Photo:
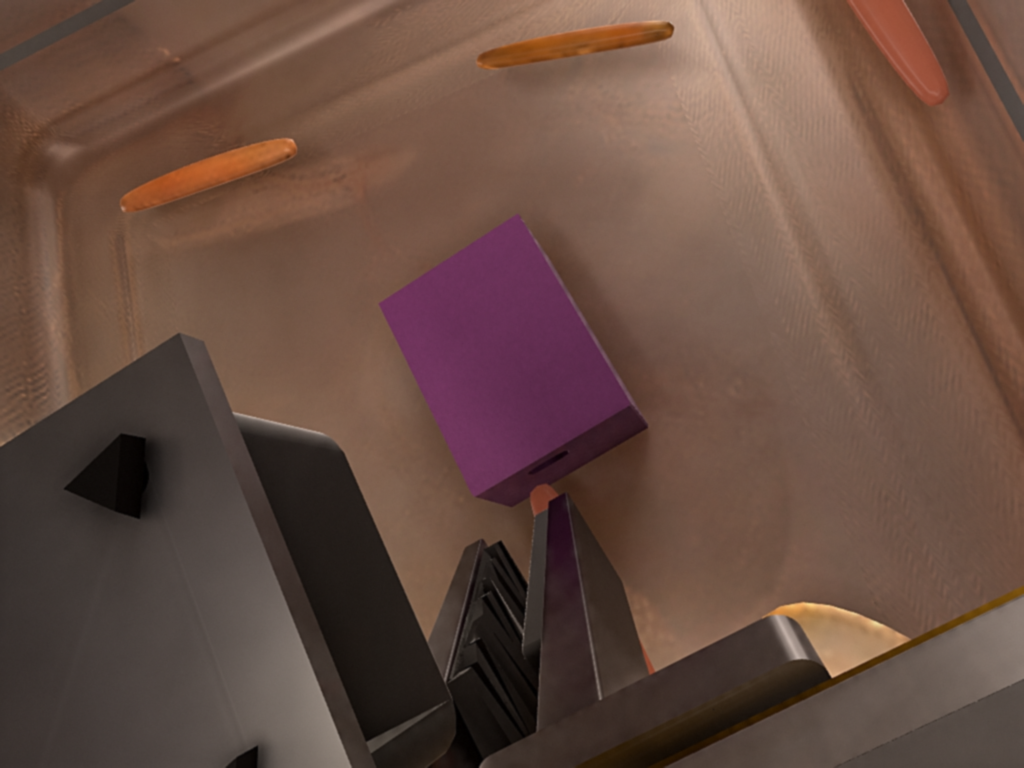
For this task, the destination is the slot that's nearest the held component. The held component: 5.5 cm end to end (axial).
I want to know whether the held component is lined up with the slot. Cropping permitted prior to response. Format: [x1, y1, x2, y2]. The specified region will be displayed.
[450, 410, 580, 540]
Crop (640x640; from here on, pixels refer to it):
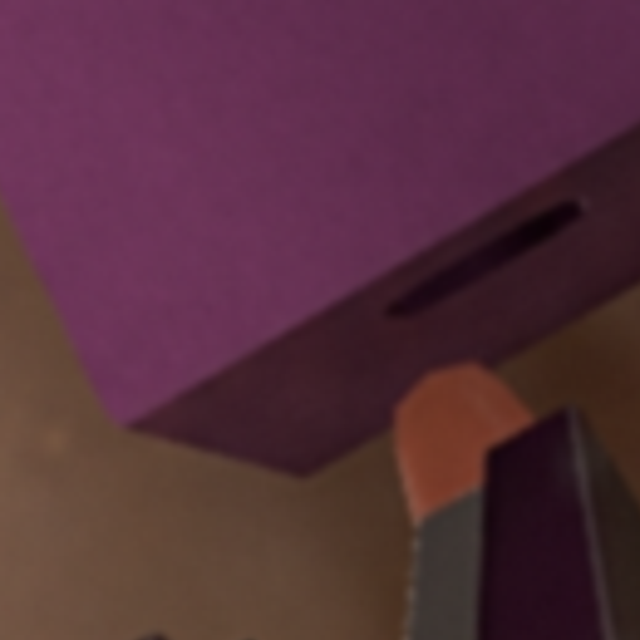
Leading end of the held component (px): [432, 375]
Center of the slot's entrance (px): [486, 259]
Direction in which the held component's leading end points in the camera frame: [-0.40, -0.76, 0.51]
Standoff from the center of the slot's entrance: 1.6 mm
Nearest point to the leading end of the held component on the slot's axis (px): [506, 296]
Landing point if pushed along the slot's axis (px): [413, 339]
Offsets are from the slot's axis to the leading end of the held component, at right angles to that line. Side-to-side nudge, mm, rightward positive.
3.9 mm
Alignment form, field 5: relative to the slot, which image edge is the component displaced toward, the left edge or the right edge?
Left edge
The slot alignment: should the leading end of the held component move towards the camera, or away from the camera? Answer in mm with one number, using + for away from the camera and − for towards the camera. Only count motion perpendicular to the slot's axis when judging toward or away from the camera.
-5.9
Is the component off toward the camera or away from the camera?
away from the camera
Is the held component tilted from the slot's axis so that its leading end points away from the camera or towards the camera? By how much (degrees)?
10° away
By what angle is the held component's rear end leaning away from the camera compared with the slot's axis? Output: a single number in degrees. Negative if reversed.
-10
